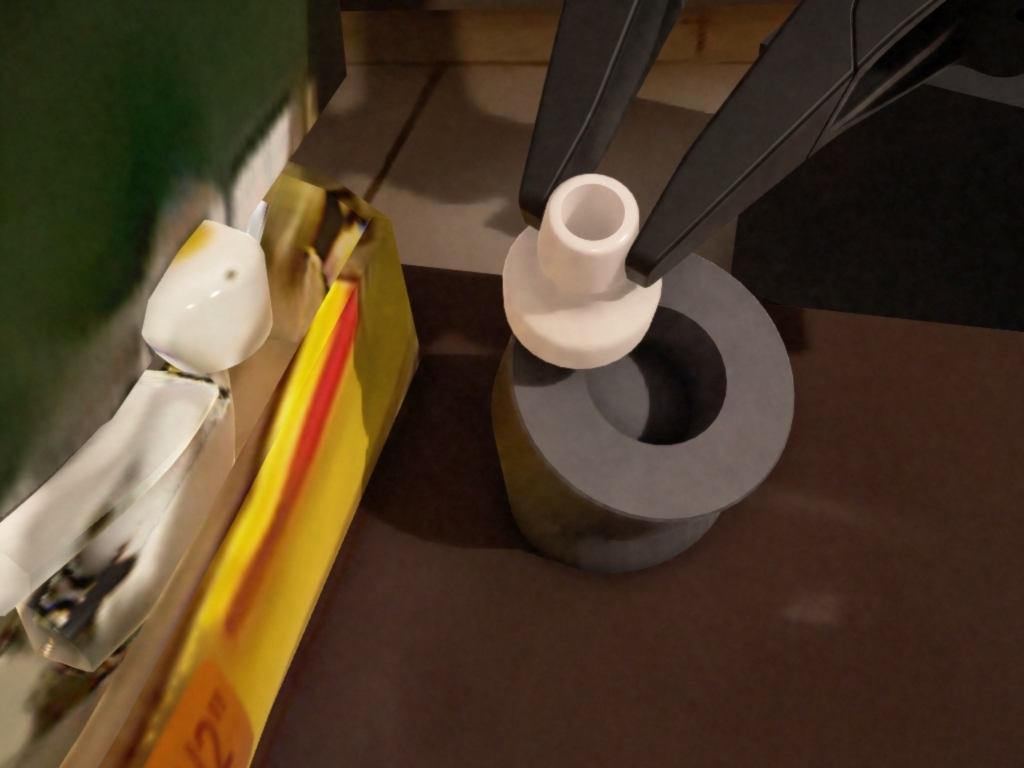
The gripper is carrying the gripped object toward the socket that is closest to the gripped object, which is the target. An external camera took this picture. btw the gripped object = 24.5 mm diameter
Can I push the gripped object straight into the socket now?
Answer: No. Tilt the gripped object's back end 9.6° right, pivoting on its leading end. Shift the gripped object 16.1 mm right and 8.4 mm down in the image. Then push it straight in.
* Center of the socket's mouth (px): [656, 373]
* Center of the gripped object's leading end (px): [578, 299]
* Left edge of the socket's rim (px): [583, 369]
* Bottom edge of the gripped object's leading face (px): [580, 370]
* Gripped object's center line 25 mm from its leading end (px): [590, 224]
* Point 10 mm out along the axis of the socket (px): [675, 353]
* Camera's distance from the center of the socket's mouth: 14.1 cm
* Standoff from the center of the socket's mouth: 10.2 mm
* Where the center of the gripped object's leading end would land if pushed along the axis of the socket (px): [565, 323]
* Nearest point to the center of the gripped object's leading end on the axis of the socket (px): [676, 352]
